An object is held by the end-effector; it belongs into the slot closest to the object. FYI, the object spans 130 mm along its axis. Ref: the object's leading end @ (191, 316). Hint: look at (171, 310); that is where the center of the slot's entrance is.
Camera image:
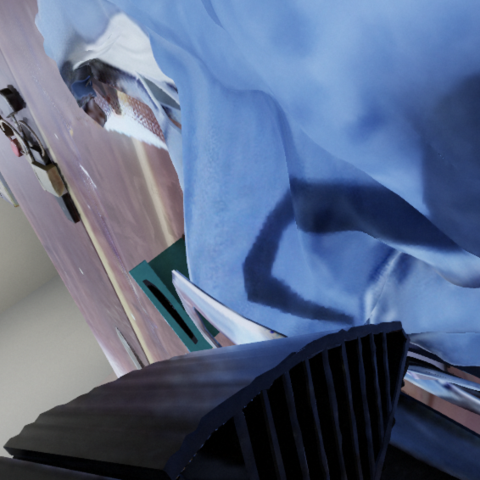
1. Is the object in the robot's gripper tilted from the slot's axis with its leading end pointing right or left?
left
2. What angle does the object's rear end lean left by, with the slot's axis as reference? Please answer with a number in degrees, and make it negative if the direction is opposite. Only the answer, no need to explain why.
-16
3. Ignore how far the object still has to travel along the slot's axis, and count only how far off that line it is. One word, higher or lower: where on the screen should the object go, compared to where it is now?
higher
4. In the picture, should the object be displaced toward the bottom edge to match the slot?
No
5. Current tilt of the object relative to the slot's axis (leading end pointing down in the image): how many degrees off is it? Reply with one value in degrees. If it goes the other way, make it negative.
-9
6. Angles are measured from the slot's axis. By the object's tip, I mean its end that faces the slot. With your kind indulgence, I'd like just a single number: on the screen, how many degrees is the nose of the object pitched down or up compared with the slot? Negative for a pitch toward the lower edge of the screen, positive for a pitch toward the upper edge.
+9°
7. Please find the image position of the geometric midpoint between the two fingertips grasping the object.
(360, 394)
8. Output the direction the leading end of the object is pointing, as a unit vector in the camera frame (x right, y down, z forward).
[-0.41, -0.02, 0.91]
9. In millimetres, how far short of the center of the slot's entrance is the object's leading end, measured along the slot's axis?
Can't tell exactly from nearly end-on: roughly 94 to 123 mm. A look from the side would help.
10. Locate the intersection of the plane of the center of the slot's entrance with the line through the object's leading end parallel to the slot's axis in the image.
(178, 312)
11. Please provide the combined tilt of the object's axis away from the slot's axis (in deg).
19°
